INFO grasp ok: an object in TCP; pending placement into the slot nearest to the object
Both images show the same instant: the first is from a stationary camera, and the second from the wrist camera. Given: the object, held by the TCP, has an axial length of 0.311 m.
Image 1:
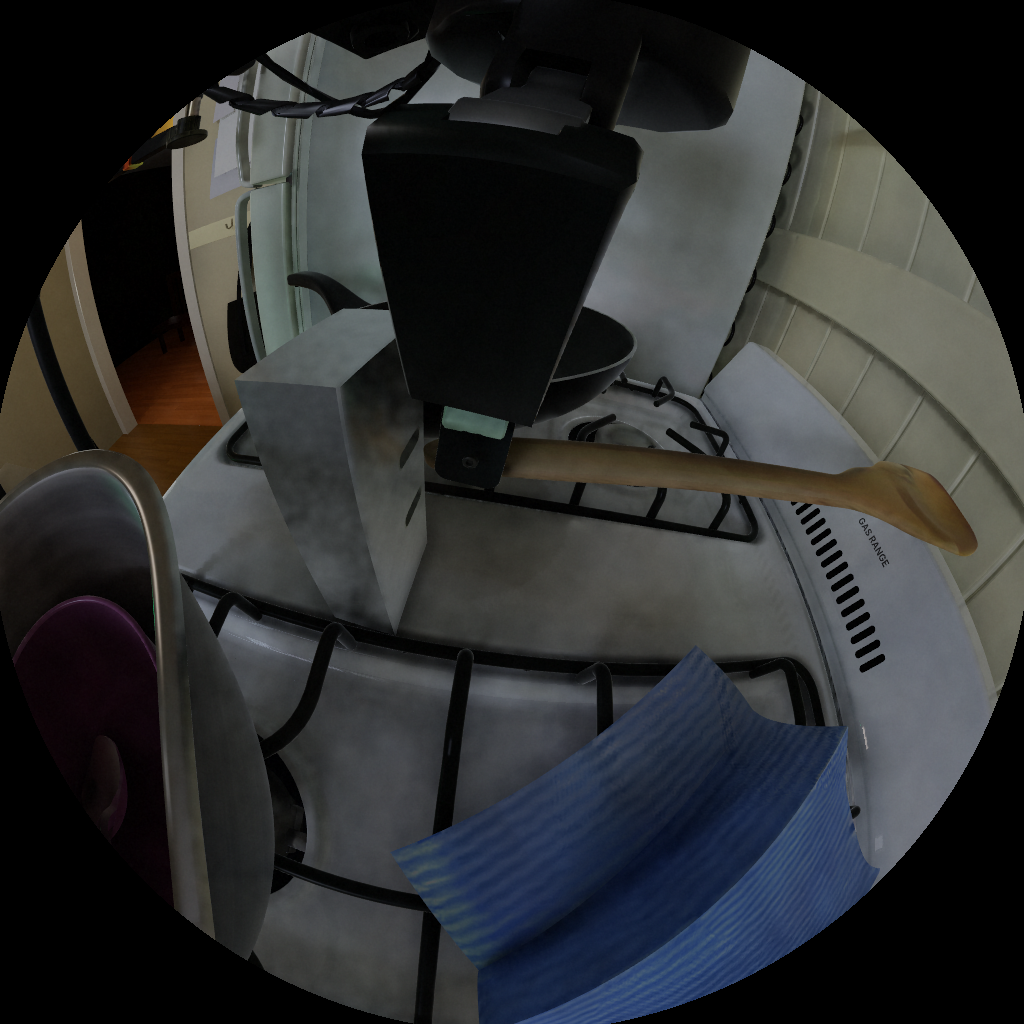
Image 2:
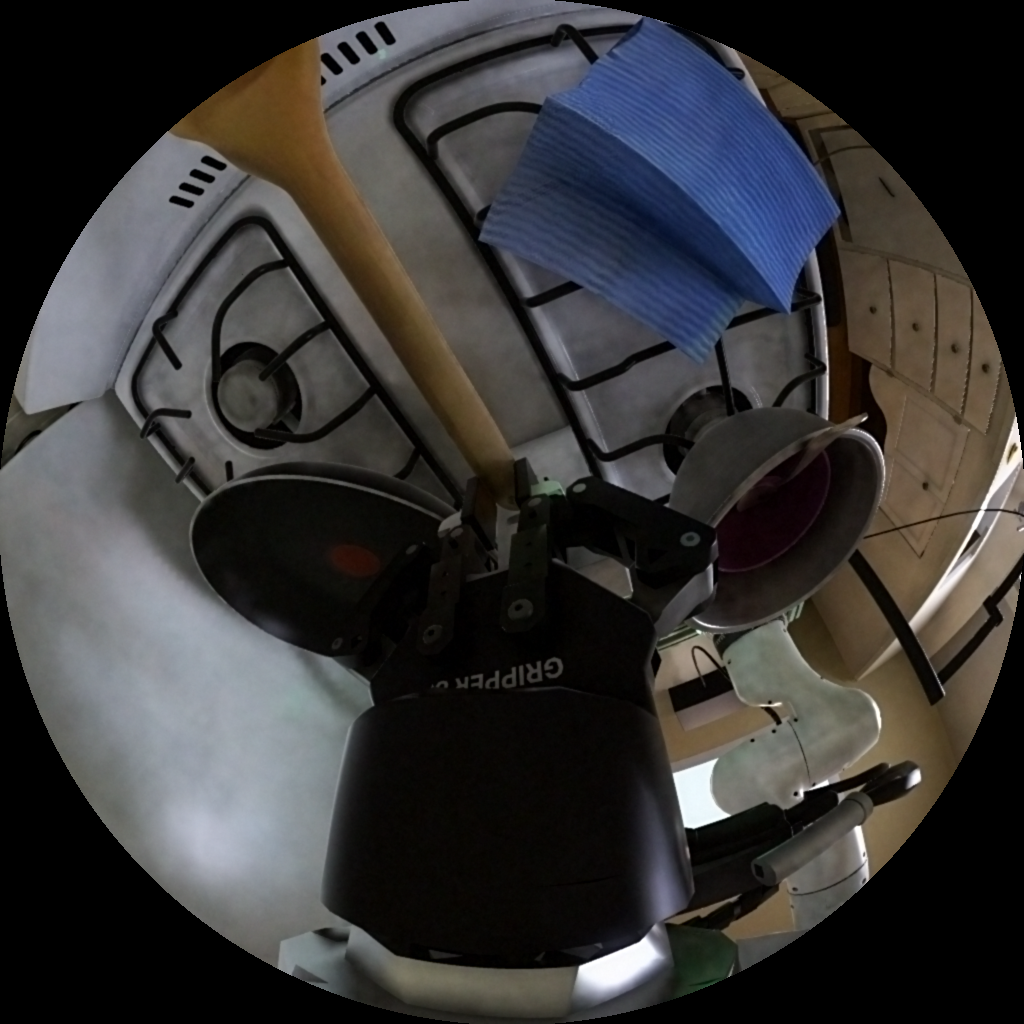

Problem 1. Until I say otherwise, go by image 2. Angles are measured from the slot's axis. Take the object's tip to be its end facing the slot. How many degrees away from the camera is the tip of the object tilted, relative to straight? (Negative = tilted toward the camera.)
10°

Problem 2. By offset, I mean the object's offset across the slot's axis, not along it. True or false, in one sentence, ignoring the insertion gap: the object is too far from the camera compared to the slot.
True, it is too far from the camera.
